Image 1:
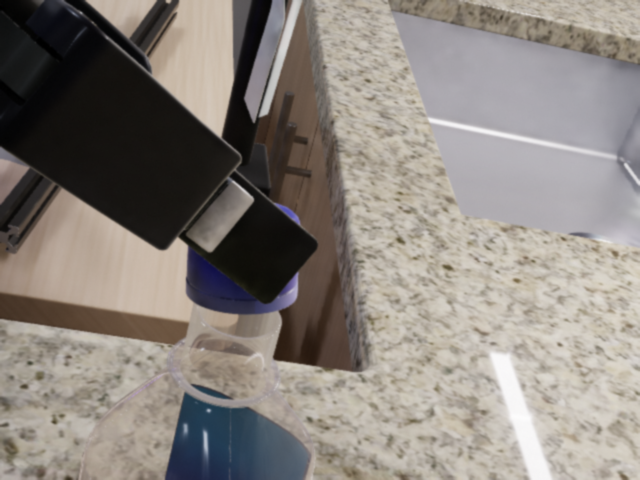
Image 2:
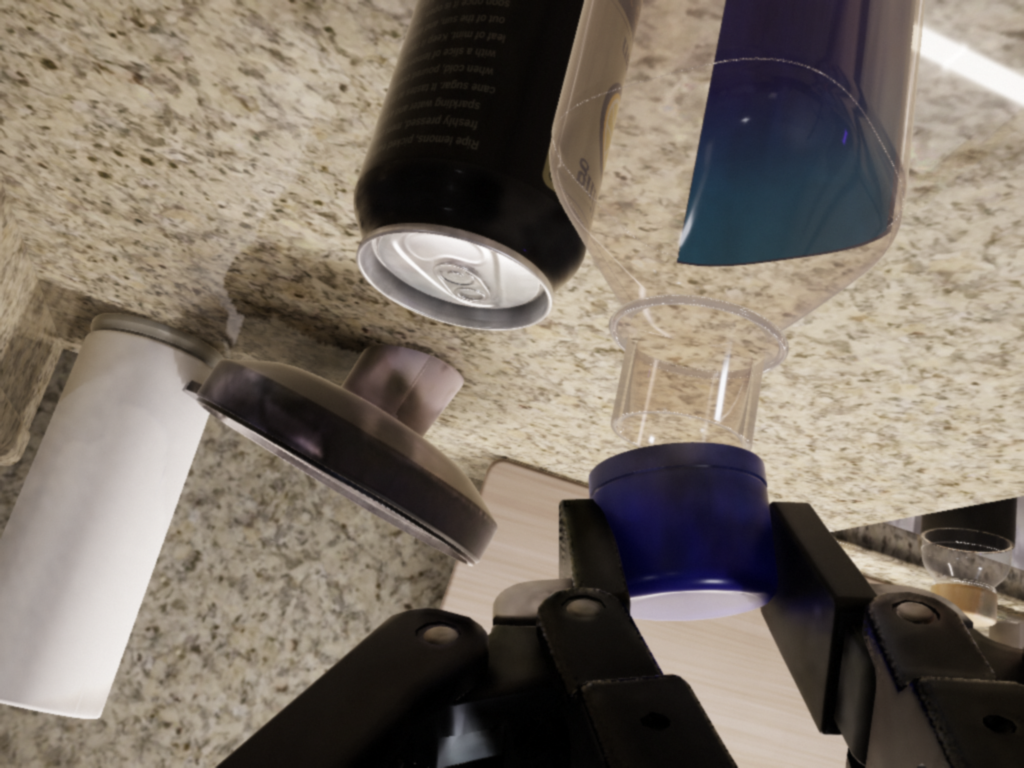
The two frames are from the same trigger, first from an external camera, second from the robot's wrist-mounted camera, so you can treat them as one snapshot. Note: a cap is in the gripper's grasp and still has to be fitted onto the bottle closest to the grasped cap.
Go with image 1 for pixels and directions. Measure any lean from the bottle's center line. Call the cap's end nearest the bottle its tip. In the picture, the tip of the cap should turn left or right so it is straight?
left
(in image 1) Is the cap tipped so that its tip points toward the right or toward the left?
Its tip points toward the right.
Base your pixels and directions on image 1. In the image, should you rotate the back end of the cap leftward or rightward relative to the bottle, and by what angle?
Rightward, 10°
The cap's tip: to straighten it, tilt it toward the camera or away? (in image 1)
Away, by 10°.
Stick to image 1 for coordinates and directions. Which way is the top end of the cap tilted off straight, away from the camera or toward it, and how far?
Away from the camera, 10 degrees
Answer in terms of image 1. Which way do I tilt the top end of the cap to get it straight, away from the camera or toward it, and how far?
Toward the camera, 10 degrees
